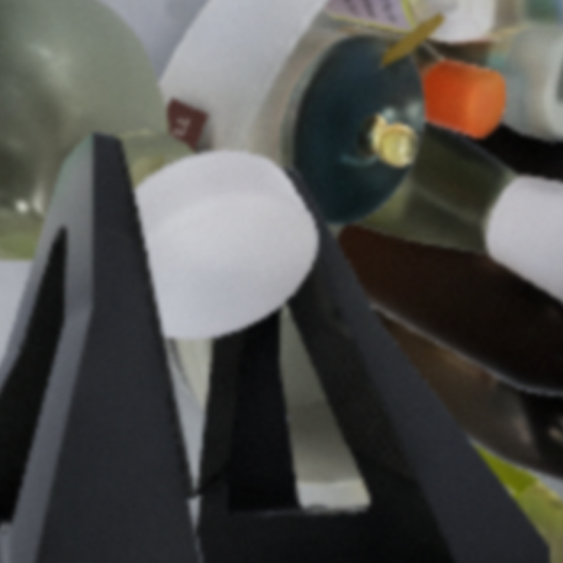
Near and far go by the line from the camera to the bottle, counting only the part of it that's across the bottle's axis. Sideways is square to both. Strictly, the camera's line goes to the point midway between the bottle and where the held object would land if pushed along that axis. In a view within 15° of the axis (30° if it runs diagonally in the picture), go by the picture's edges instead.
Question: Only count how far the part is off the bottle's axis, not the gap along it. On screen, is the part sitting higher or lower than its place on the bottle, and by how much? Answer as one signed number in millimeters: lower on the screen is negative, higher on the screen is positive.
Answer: +2 mm
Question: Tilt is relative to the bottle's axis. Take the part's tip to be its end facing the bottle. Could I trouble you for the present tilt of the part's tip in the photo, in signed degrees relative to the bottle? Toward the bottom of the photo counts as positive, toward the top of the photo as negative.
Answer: -23.8°
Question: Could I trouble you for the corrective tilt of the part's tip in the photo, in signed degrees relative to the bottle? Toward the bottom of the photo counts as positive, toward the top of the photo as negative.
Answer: +23.8°
